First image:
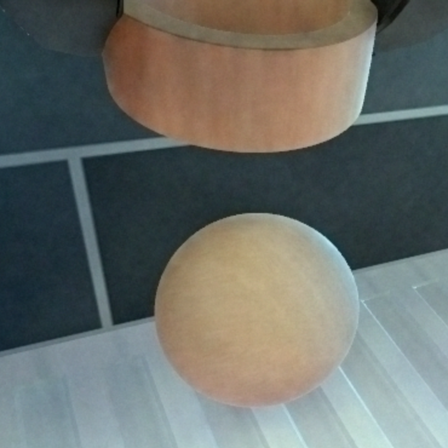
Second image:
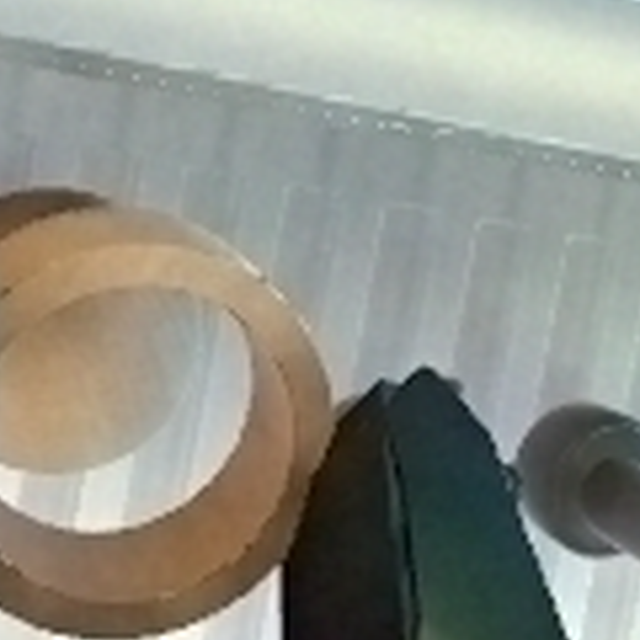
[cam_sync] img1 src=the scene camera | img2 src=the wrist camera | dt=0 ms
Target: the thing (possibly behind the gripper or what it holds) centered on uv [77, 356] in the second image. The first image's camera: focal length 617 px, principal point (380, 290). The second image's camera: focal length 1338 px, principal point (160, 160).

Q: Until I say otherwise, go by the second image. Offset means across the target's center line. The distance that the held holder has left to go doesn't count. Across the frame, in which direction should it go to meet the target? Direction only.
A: right
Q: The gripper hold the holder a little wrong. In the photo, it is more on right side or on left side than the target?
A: Left side
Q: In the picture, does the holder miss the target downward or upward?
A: It misses upward in the picture.
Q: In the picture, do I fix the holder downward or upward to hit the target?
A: Fix it downward in the picture.
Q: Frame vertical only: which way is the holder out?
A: Toward the top
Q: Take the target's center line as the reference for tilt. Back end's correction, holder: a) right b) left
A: a
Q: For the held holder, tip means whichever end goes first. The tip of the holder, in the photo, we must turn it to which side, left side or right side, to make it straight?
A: left
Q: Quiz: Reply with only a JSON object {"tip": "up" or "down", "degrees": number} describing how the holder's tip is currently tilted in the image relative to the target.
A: {"tip": "up", "degrees": 7}
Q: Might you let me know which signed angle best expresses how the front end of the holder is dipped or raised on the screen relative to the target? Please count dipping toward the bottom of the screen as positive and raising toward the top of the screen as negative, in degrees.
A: -7°
